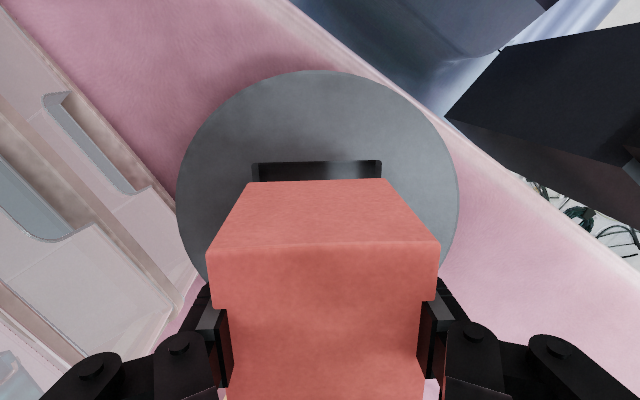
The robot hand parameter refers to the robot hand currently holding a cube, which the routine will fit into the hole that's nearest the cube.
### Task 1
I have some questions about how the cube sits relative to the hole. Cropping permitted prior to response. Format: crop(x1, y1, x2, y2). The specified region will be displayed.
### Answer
crop(160, 60, 500, 400)
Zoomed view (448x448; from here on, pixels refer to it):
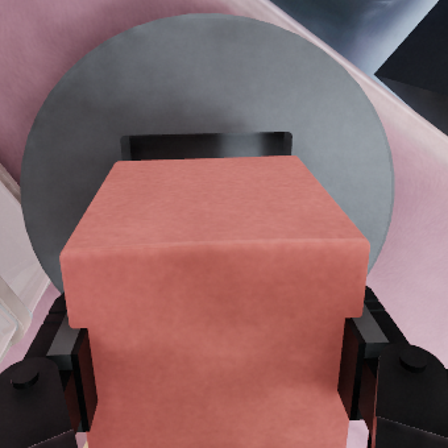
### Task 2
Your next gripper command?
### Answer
It's lined up and straight, so guide it straight in.
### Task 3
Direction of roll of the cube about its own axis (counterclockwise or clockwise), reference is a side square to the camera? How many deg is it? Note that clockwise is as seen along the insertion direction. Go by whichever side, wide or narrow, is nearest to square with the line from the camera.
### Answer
2.3° clockwise
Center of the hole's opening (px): (208, 213)
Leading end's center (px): (208, 241)
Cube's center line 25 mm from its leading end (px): (211, 274)
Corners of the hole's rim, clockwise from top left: (119, 135), (292, 131), (285, 282), (134, 285)
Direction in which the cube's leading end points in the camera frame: [-0.04, -0.34, 0.94]
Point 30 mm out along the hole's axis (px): (207, 245)
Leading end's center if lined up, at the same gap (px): (207, 241)
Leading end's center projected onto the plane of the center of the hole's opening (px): (208, 213)
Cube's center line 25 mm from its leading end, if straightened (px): (208, 275)
